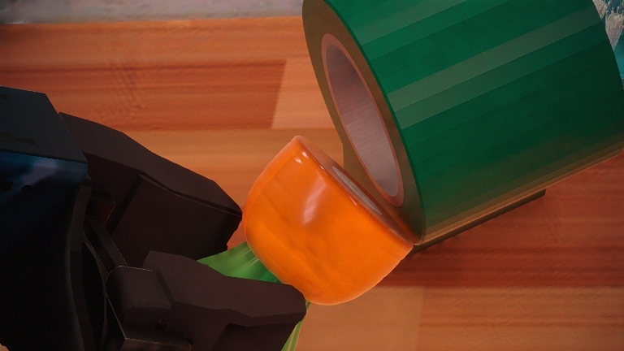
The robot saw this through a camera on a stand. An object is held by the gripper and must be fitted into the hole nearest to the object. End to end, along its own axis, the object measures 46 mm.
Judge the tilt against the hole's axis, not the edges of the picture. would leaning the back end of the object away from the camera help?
no
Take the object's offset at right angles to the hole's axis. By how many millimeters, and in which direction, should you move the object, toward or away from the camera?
4 mm away from the camera
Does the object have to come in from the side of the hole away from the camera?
No
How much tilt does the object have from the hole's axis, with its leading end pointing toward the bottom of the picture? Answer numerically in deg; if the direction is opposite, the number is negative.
-22
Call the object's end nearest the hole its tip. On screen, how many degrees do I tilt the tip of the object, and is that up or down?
22°, down
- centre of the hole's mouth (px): [360, 119]
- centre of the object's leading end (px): [355, 188]
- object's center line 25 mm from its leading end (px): [279, 266]
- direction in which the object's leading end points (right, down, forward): [0.69, -0.72, -0.10]
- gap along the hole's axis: 8 mm
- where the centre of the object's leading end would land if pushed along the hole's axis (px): [388, 174]
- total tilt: 27 degrees
